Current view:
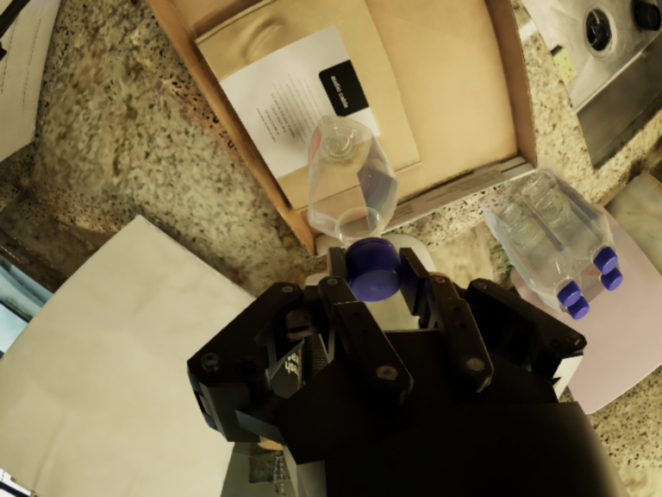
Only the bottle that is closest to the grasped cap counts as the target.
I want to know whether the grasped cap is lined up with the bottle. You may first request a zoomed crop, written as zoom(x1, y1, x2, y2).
zoom(300, 190, 410, 300)
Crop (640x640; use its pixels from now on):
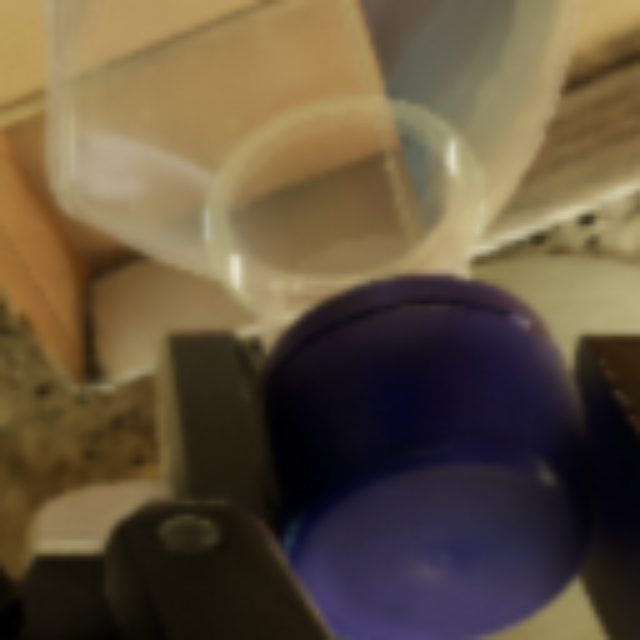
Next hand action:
Tilt the grasped cap's tail end 2° right and 4° to the near side, pivoting on its leading end. Shift the grasped cap 2.3 mm left and 4.9 mm to the far side. Then slide it straight on.
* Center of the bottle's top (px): (370,325)
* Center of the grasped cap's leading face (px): (407,384)
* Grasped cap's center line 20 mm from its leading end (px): (437,546)
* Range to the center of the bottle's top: 18.7 cm
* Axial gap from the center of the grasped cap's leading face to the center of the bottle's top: 15.4 mm
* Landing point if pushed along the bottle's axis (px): (383,285)
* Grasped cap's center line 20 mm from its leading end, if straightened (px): (443,534)
